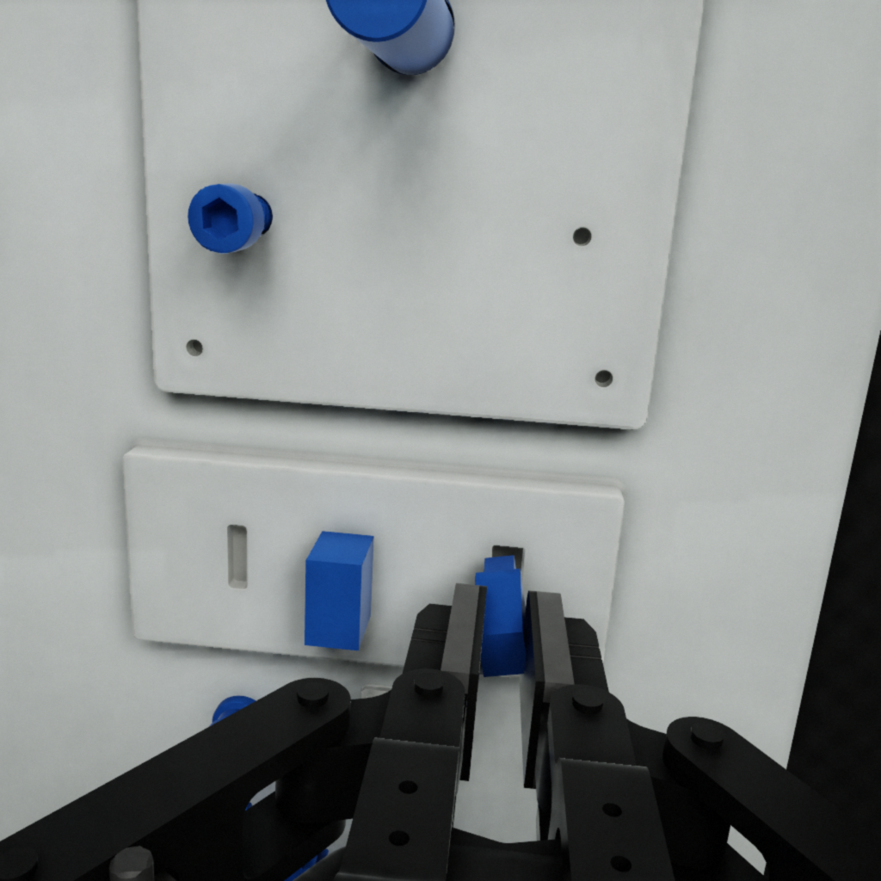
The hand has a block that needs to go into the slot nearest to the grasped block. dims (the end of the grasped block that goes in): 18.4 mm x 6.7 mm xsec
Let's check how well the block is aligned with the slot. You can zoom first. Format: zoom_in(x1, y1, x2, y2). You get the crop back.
zoom_in(410, 540, 570, 700)
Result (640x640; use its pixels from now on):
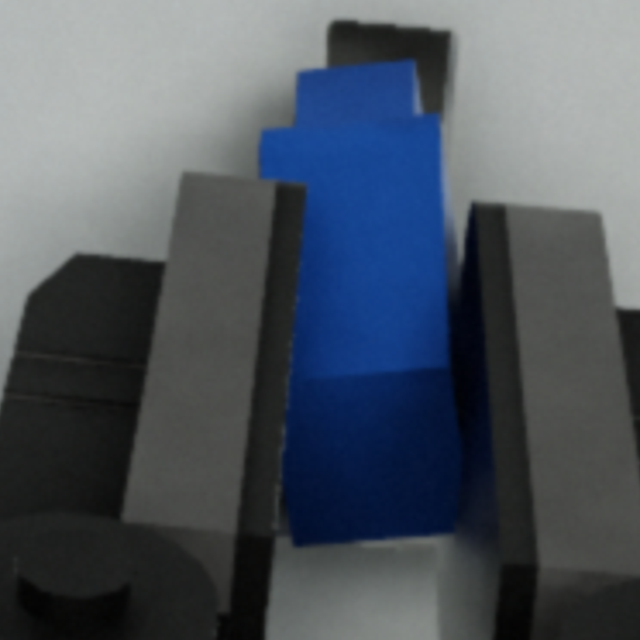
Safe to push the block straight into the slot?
No. Twist the block 10° clockwise, as seen from its tail end. Then guide it straight in.
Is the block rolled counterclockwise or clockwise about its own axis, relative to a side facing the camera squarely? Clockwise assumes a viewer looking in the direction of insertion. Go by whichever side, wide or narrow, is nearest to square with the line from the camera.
counterclockwise
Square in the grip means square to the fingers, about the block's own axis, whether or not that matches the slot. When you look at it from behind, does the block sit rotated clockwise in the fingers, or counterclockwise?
counterclockwise
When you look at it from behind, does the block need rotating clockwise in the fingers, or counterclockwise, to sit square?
clockwise
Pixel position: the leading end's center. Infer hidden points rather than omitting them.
(376, 209)
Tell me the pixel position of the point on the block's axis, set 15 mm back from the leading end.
(373, 346)
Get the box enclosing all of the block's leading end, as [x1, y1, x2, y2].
[297, 59, 453, 353]
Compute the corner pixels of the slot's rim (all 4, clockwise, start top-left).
(326, 24), (456, 33), (434, 329), (309, 319)
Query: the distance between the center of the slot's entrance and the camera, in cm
20.5 cm
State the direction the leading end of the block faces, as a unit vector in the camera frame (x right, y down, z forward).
[0.08, -0.32, 0.94]
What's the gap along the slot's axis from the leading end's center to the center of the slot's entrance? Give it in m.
0.0037 m
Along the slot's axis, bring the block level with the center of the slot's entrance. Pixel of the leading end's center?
(377, 179)
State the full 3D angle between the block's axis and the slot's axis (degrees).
2
